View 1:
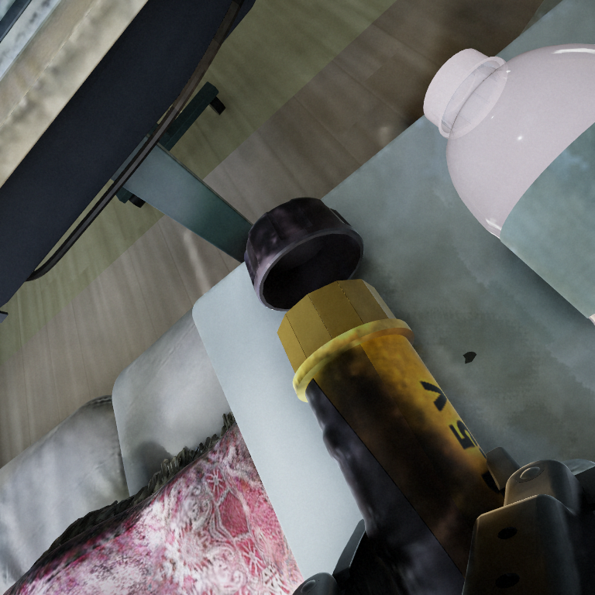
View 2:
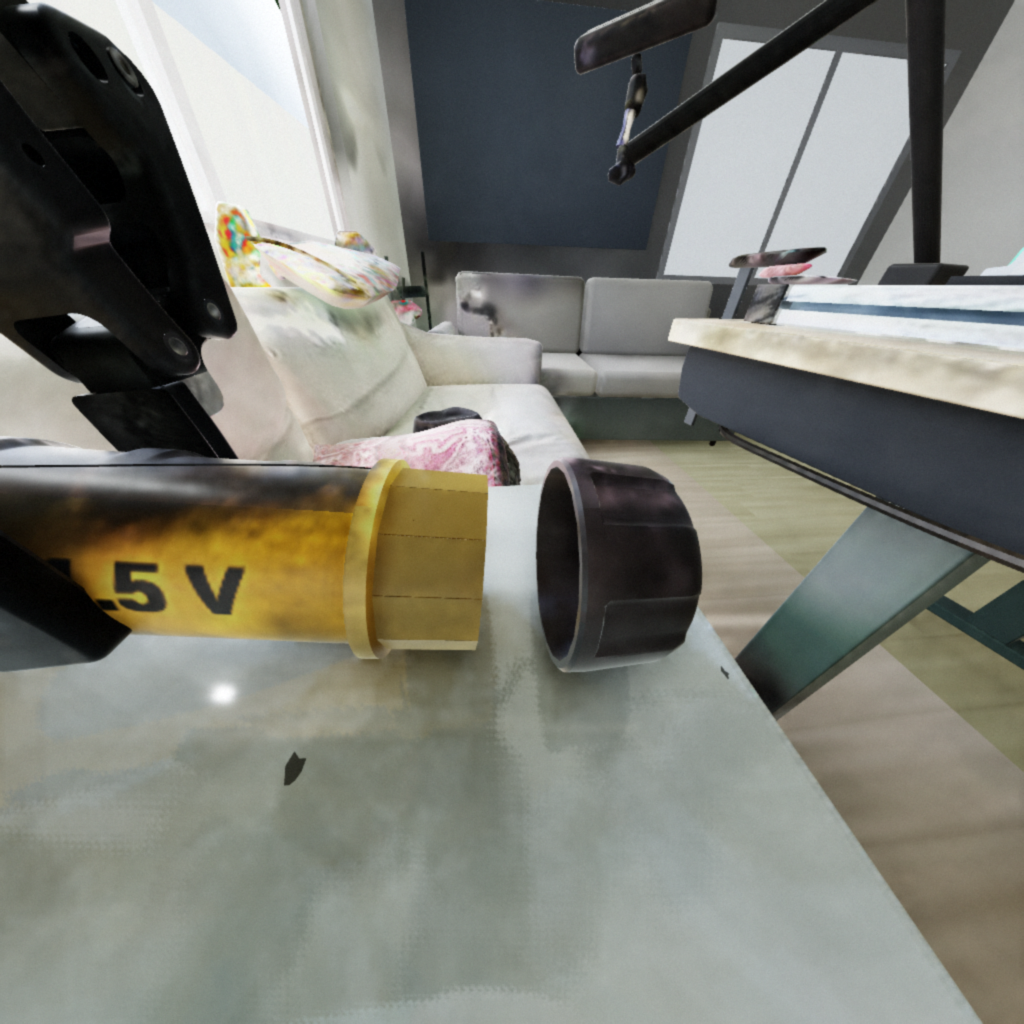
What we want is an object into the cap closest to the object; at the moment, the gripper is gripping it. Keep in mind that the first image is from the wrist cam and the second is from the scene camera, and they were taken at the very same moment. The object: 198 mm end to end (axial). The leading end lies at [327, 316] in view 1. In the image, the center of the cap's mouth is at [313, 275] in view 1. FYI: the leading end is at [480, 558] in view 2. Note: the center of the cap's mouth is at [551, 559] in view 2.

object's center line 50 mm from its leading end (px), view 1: [391, 428]
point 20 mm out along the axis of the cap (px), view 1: [334, 310]
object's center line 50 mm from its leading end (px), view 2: [283, 549]
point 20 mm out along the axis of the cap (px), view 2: [473, 559]
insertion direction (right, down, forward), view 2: [1.00, 0.01, 0.09]
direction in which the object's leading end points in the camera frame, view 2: [0.99, 0.07, 0.13]
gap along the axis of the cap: 0.0183 m
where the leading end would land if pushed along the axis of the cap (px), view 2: [546, 558]
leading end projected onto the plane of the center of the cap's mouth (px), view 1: [308, 285]

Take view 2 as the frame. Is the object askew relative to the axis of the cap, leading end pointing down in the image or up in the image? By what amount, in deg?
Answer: down, 3°

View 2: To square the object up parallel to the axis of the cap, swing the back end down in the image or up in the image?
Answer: down

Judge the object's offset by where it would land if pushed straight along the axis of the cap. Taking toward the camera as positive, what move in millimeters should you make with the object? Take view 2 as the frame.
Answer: 6.8 mm

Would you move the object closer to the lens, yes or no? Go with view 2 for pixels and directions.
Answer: Yes

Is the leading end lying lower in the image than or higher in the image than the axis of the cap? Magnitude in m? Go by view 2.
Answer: higher, 0.0001 m

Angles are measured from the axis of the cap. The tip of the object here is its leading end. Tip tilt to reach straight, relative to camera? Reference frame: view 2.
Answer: 3° toward the camera.

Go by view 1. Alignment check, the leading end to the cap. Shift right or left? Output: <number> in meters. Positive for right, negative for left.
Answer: 0.0040
